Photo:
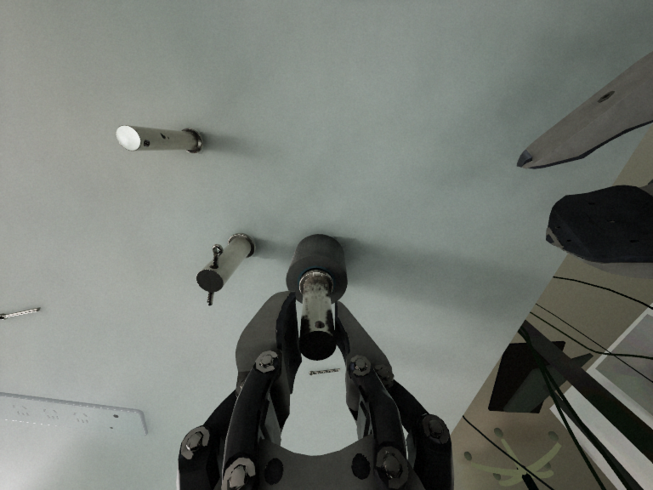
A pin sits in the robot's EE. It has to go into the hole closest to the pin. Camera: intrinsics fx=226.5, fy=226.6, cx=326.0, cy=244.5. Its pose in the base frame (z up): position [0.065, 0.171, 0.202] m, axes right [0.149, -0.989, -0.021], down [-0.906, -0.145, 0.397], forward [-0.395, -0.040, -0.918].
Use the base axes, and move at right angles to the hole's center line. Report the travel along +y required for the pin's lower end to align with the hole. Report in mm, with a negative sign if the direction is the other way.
-0.2
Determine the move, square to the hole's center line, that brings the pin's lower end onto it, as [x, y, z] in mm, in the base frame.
[-1.7, -0.2, 0.0]
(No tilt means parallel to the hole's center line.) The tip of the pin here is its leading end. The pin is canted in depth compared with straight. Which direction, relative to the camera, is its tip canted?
Away from the camera
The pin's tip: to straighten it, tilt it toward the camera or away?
Toward, by 5°.
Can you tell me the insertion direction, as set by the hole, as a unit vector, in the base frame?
[0.00, 0.00, -1.00]
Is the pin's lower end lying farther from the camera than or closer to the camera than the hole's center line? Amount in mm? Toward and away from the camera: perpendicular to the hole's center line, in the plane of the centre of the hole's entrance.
1.8 mm closer
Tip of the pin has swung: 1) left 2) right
1
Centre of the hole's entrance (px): [316, 282]
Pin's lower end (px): [316, 284]
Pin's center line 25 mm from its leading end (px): [316, 302]
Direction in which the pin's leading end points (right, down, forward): [-0.05, -0.33, 0.94]
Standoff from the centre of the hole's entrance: 5.5 mm
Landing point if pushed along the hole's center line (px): [316, 280]
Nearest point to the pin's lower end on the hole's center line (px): [316, 286]
